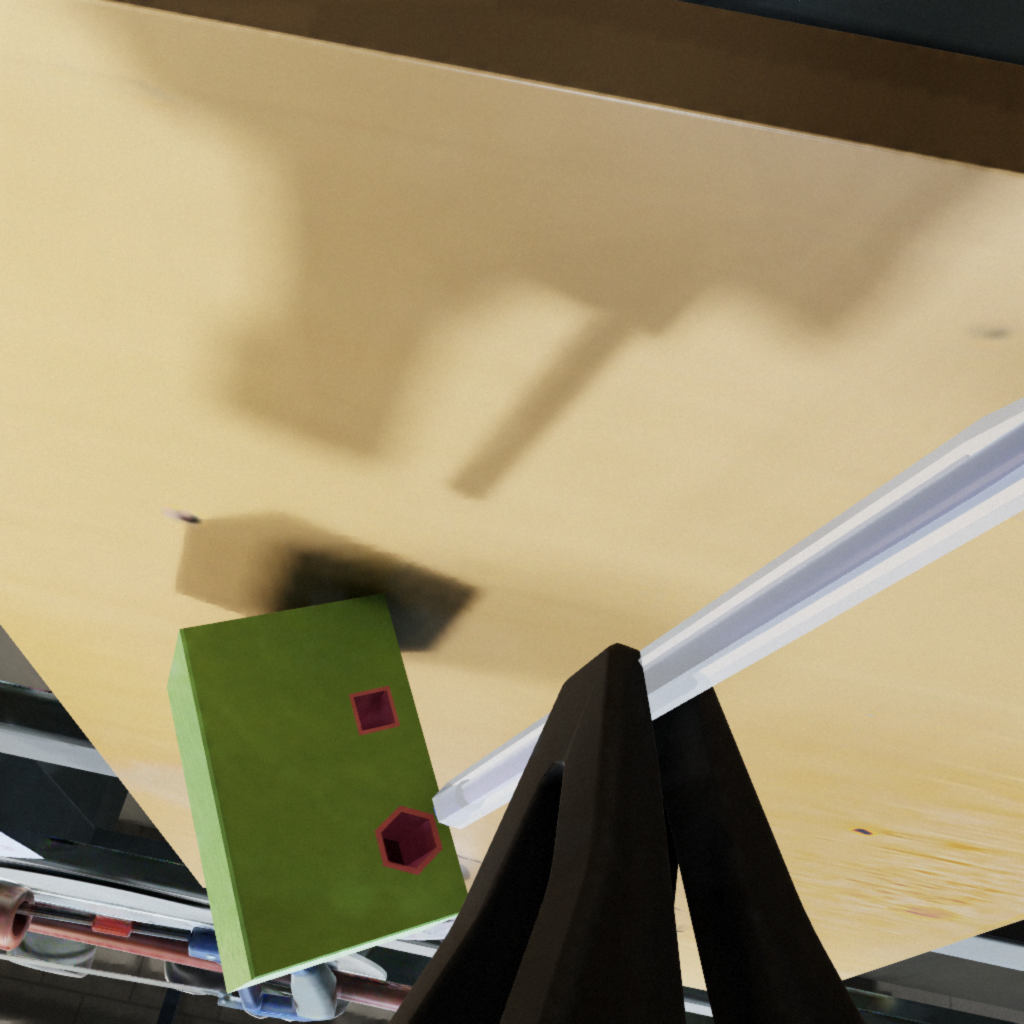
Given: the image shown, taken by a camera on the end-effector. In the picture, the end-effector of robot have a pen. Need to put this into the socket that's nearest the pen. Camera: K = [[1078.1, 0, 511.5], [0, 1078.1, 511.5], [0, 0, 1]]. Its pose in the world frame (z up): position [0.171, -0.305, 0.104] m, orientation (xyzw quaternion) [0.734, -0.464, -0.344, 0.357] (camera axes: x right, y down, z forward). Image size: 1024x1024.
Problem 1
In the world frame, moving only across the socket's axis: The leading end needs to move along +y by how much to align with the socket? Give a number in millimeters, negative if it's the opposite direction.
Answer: -2
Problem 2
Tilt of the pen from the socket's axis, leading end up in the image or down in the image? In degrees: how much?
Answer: 1 deg down
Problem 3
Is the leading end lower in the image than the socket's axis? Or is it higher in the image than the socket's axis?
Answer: Lower
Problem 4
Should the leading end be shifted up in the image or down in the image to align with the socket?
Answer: Up
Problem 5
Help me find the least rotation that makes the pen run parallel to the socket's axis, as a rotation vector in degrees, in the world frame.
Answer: [0, -2, 4]
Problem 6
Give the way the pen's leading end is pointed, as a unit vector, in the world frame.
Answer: [-1.00, 0.07, 0.04]
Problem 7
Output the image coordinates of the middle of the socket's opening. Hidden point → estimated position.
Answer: (408, 839)
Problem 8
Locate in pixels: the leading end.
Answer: (451, 809)
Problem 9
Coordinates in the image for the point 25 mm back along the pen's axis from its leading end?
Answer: (509, 773)
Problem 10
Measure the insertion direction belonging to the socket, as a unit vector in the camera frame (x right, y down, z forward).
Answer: [-0.33, 0.44, 0.84]
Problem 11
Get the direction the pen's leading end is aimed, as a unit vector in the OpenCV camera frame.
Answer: [-0.40, 0.44, 0.80]
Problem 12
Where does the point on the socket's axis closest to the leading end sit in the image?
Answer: (461, 802)
